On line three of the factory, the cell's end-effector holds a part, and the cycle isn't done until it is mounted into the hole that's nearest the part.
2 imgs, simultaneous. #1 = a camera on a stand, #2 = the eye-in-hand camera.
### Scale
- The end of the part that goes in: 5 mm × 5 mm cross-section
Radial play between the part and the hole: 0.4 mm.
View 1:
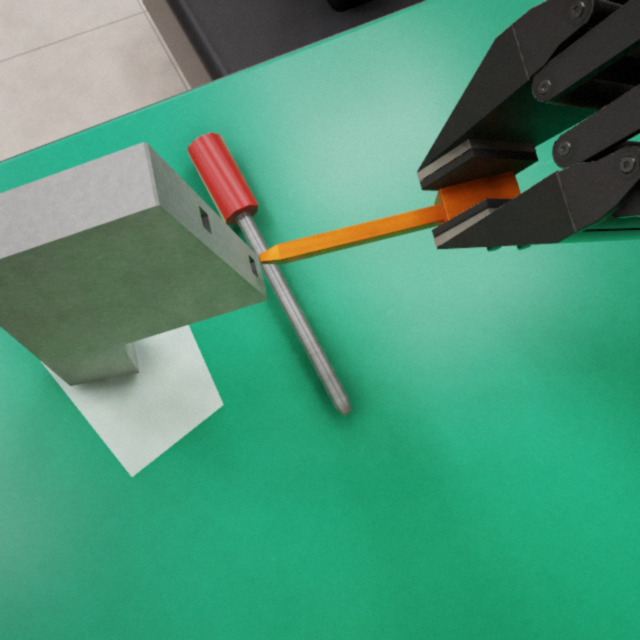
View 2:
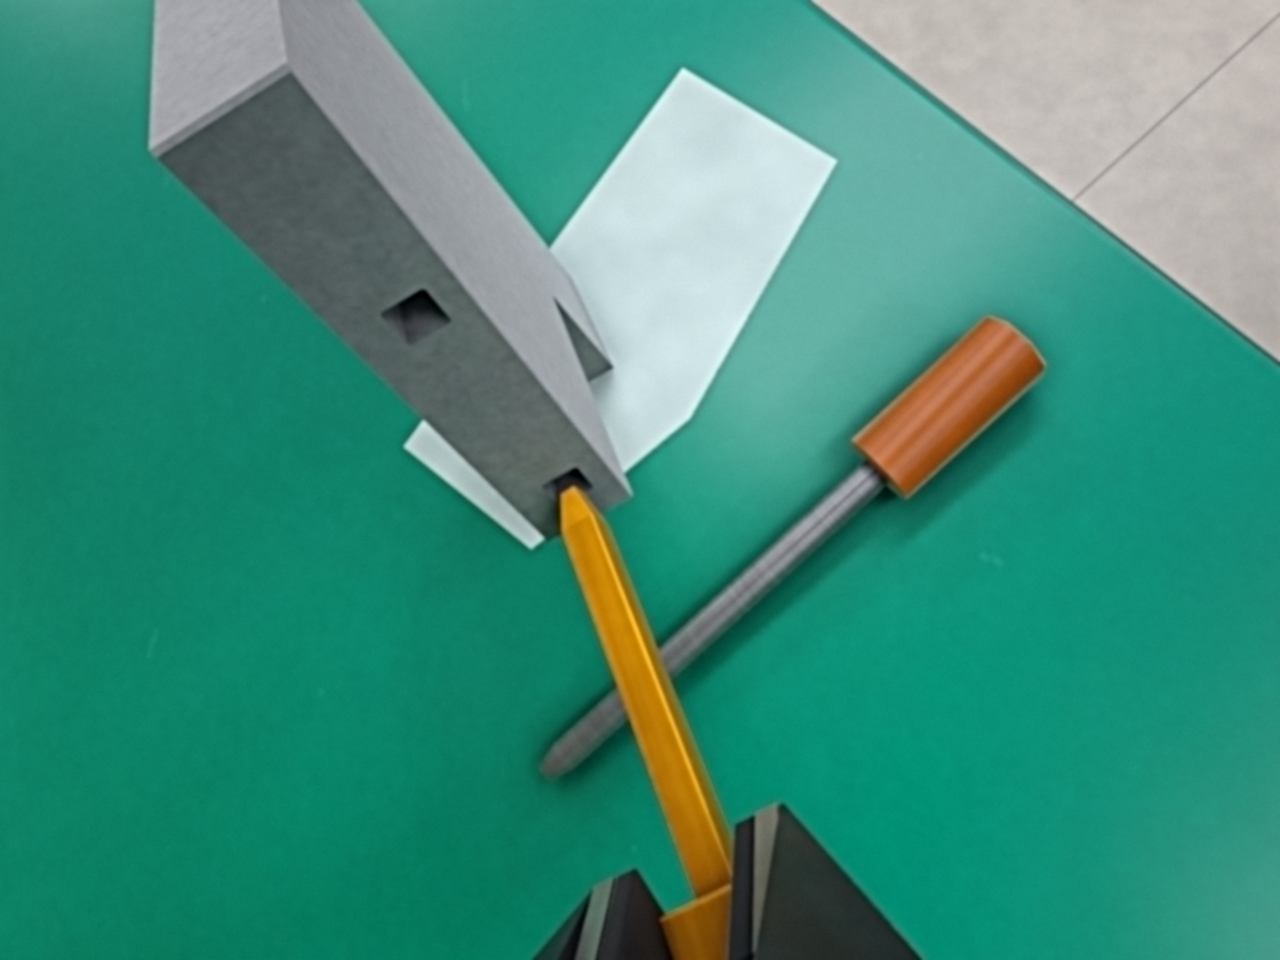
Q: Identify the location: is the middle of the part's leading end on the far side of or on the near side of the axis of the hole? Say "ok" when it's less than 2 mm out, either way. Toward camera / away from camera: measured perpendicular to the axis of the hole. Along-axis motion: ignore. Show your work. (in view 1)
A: View 1: leading end at [259, 259], hole at [253, 266]
View 2: leading end at [571, 492], hole at [567, 486]
Let g be the gap along the axis, d the offset away from view 1's camera, and s the offset downward in view 1
s ≈ -1.4 mm
In view 1 it looks 2.4 mm out along the axis: 0.98 g + 0.22 d = 2.4
In view 2 it looks 0.2 mm across the axis (right is positive): 0.6 d - 0.8 s = 0.2
Solving: g = 2.8 mm, d = -1.5 mm
=> ok
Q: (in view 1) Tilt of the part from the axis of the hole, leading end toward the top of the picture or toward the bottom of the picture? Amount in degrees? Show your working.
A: Leading end at [259, 259]
50 mm back along its center line: [427, 217]
If it were straight, that would be at [427, 205]
The difference has a component of 11.8 px toward the bottom of the picture
At about 3.54 px/mm, that's 11.8 / 3.54 = 3.3 mm
Its tail end leans asin(3.3 / 50) = 4° that way, so its leading end points toward the top of the picture
=> 4° up
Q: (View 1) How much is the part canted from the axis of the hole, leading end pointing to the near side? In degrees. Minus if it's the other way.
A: 8
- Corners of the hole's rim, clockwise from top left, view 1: [248, 254], [254, 260], [258, 278], [252, 272]
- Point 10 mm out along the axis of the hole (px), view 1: [285, 256]
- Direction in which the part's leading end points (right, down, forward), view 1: [-0.97, 0.24, 0.01]
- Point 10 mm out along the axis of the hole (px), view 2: [586, 541]
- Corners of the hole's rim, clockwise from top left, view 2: [540, 486], [576, 466], [594, 487], [559, 506]
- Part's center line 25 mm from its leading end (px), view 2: [633, 655]
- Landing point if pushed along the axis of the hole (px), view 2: [565, 477]
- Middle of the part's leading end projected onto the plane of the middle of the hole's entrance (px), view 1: [250, 262]
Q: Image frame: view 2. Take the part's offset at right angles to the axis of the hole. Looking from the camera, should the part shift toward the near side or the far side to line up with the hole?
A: Far side
